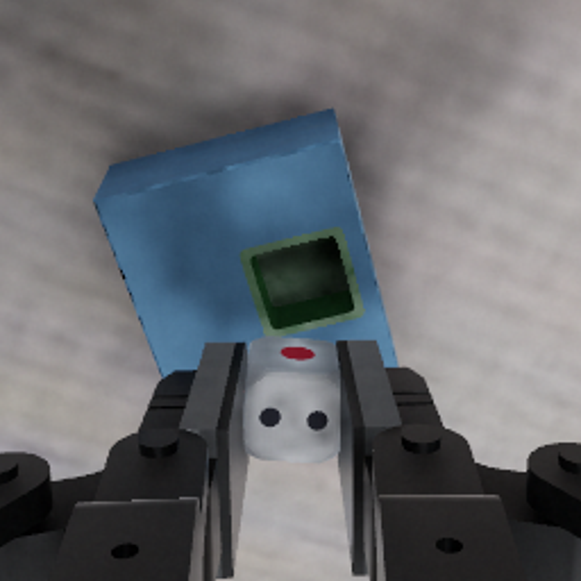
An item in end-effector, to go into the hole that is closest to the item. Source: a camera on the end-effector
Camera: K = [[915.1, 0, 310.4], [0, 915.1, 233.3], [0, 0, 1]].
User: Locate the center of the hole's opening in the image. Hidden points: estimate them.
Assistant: [303, 284]

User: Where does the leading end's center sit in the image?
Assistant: [292, 379]

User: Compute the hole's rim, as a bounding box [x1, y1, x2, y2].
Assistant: [248, 235, 355, 331]

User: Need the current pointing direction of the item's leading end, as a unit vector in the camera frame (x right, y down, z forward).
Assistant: [-0.03, -0.26, 0.96]

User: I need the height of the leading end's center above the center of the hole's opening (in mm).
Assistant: 21

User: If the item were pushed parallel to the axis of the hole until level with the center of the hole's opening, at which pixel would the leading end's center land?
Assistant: [291, 318]

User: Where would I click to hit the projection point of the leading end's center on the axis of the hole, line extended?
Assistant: [305, 341]

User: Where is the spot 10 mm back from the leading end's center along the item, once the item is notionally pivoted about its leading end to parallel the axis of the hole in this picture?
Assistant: [293, 413]

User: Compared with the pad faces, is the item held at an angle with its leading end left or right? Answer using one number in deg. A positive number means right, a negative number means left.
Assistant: -1

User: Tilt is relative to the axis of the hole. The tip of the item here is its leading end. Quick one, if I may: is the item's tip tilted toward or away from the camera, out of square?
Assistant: Away

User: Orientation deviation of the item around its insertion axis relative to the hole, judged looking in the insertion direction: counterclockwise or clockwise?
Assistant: clockwise

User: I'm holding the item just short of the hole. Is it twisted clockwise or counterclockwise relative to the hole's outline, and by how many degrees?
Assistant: Clockwise, 20 degrees.

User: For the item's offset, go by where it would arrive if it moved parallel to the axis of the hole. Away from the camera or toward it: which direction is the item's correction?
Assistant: Toward the camera.

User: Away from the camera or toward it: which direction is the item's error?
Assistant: Away from the camera.

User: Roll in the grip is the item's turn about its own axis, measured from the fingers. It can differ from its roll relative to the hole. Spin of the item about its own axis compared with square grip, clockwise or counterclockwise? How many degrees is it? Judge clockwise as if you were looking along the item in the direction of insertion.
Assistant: 6° clockwise
